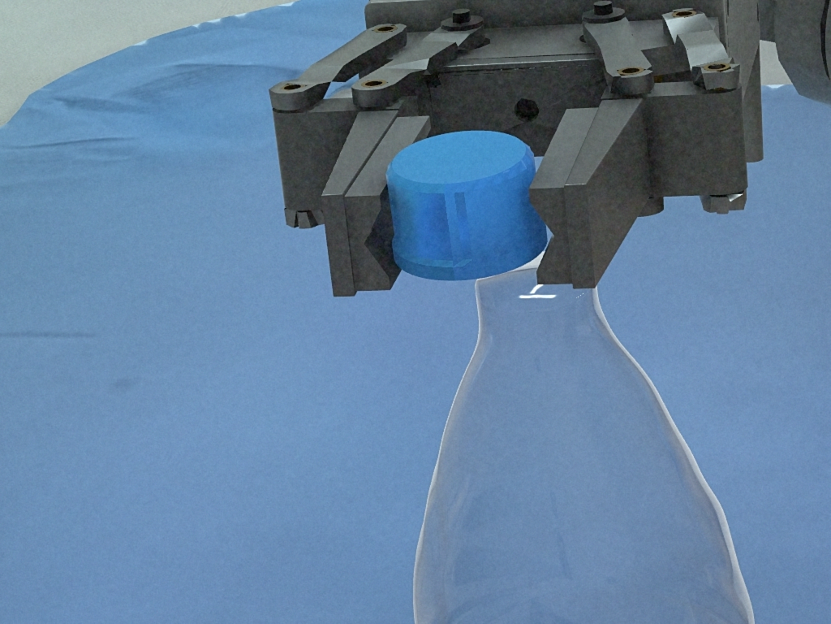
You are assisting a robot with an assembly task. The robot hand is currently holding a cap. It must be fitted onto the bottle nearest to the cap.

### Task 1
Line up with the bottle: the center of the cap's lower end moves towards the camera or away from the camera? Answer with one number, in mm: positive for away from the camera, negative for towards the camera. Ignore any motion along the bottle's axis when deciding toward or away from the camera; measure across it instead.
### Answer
2.6
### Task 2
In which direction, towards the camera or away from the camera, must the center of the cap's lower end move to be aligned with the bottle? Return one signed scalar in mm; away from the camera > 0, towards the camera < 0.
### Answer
2.6
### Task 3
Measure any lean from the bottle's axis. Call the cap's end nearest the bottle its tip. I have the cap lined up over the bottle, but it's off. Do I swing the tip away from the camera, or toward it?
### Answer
Away from the camera.
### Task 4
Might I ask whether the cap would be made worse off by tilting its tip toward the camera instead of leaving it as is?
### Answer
Yes
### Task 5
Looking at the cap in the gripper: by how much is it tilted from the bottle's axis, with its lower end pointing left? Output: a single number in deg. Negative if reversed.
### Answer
1
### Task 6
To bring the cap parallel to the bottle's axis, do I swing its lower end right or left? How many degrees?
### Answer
1° right
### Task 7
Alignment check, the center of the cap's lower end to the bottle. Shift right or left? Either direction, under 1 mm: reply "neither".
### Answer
right
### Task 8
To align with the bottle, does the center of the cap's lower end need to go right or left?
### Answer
right
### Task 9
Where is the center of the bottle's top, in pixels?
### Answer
(535, 279)
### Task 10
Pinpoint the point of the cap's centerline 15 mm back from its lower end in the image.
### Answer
(462, 182)
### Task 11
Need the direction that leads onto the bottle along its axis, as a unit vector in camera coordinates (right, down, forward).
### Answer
[0.14, 0.87, 0.47]
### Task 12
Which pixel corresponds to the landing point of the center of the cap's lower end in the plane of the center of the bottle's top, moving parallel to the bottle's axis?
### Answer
(477, 293)
